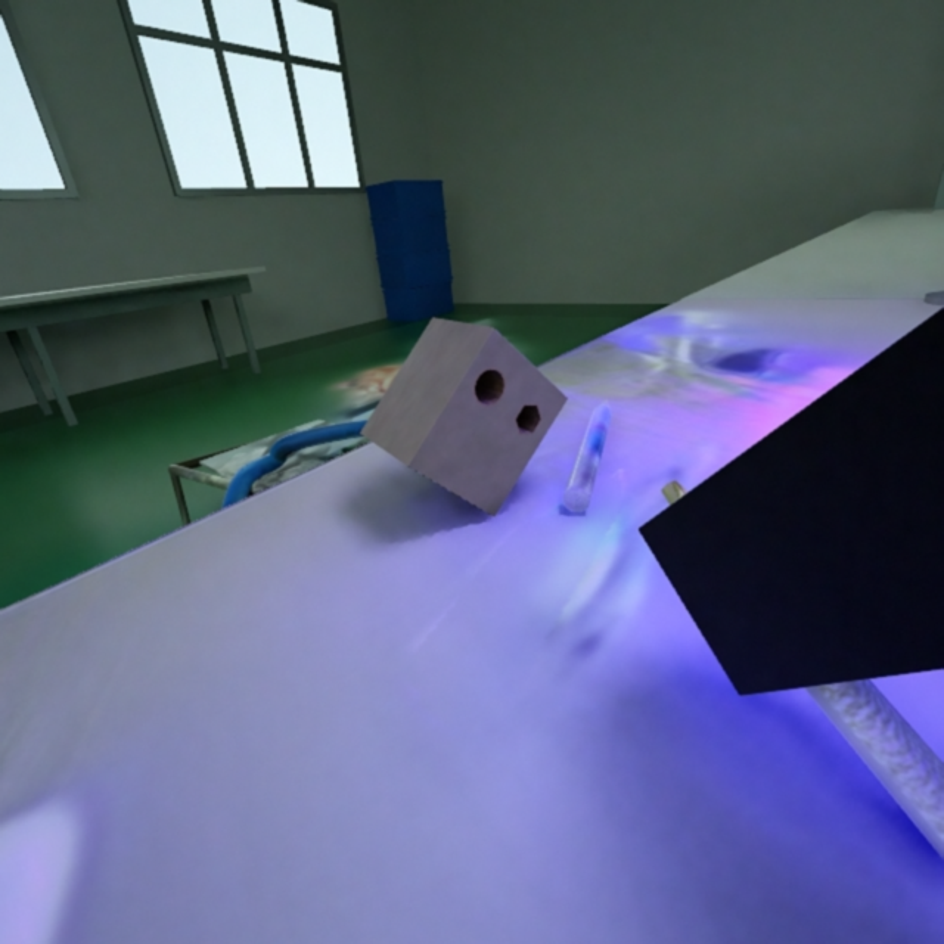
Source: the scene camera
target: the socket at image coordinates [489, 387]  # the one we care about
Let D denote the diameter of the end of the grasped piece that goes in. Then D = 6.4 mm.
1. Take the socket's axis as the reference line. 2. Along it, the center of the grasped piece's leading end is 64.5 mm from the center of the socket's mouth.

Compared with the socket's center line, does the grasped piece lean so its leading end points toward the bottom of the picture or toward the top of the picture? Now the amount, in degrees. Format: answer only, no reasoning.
Up, 29°
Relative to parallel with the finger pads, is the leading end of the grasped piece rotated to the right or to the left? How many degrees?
Left, 1°
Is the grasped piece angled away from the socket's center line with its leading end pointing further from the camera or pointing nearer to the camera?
Nearer
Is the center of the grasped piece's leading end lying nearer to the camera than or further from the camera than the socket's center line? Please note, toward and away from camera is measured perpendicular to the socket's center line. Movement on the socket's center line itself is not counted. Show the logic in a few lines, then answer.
Leading end at (666, 483), socket at (489, 387)
Gap along the axis ≈ 64.5 mm
Pushed straight in, it lands at (476, 408)
Its miss has a component of 5.9 px nearer to the camera
Scale that way ≈ 2.89 px/mm
Offset = 5.9 / 2.89 = 2.0 mm
Answer: Nearer
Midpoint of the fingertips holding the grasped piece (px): (742, 576)
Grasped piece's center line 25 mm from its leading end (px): (766, 602)
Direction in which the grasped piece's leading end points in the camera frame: [-0.48, -0.76, 0.44]
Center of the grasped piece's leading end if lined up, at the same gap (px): (687, 451)
